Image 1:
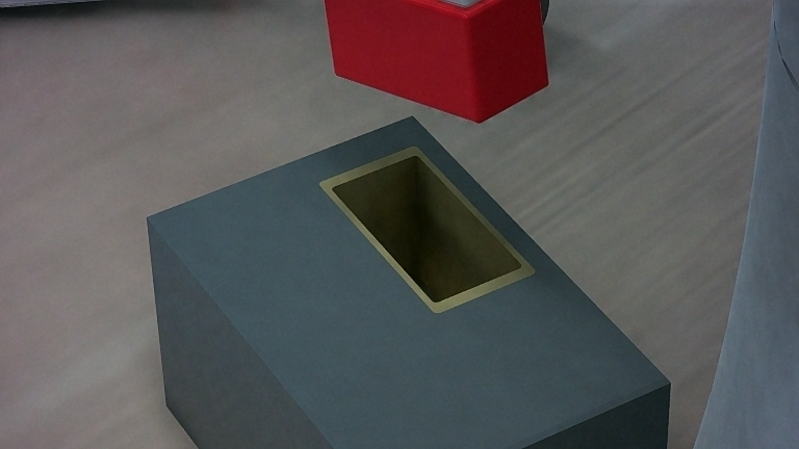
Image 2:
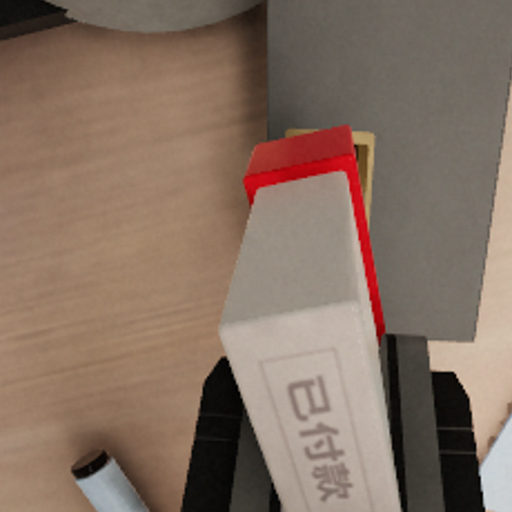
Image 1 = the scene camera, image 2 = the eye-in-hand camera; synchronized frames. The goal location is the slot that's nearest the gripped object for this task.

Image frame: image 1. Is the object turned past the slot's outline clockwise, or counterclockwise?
counterclockwise
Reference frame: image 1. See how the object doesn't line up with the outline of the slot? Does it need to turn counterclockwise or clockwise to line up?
clockwise
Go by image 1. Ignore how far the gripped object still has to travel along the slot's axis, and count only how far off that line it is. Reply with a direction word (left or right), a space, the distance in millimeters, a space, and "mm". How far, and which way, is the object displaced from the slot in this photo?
right 3.3 mm
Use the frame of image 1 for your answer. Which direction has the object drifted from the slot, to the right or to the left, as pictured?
It has drifted to the right.
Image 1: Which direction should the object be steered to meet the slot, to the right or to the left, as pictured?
It should be steered to the left.
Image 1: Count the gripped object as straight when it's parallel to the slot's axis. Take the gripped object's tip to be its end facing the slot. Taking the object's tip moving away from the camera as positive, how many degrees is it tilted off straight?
-13°
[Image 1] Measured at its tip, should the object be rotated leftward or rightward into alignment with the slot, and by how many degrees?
Leftward, 6°
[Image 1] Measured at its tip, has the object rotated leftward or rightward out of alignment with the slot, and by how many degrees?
Rightward, 6°
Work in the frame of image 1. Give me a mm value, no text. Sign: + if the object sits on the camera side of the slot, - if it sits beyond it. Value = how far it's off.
1.2
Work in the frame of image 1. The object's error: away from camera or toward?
Toward the camera.
